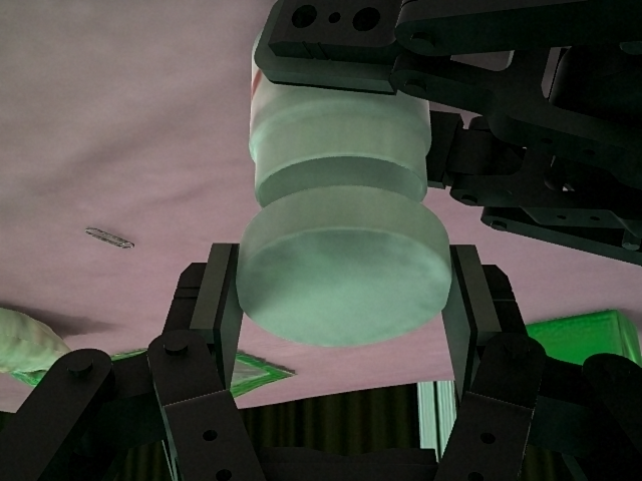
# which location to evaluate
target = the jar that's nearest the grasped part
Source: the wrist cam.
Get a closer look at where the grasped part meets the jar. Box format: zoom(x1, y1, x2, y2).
zoom(100, 40, 450, 390)
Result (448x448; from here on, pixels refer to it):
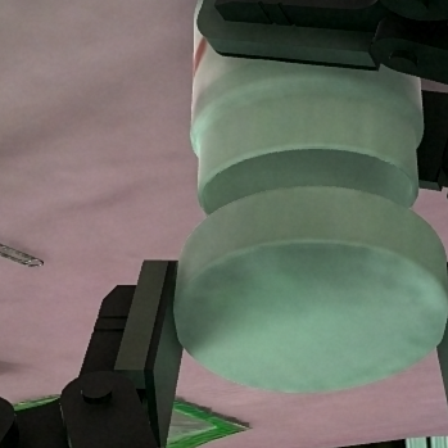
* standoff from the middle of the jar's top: 15 mm

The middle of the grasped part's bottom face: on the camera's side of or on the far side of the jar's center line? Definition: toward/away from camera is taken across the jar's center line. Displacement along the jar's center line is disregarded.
far side
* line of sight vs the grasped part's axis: 54 deg

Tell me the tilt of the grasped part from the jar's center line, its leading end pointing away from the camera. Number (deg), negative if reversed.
15

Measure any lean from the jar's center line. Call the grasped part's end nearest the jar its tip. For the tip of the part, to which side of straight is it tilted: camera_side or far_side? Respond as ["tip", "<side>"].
["tip", "far_side"]
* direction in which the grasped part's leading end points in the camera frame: [0.00, -0.80, 0.60]
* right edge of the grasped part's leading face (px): (446, 268)
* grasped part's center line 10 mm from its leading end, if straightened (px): (313, 317)
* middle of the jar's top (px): (309, 200)
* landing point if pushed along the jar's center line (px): (310, 204)
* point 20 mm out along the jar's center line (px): (311, 290)
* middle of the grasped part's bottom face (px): (312, 270)
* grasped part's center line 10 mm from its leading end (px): (312, 311)
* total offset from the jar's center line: 2 mm
